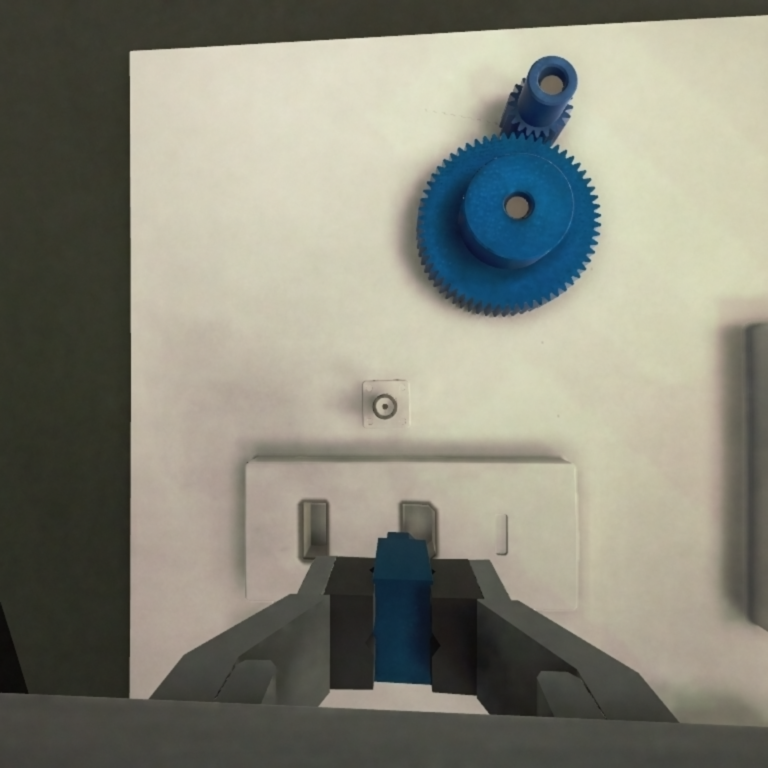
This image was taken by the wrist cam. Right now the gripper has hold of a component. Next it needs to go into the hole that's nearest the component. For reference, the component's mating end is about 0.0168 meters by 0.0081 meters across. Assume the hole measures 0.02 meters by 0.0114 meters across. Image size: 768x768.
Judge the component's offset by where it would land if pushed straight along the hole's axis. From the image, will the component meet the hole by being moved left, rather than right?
No
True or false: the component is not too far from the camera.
True
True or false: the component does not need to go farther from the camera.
False
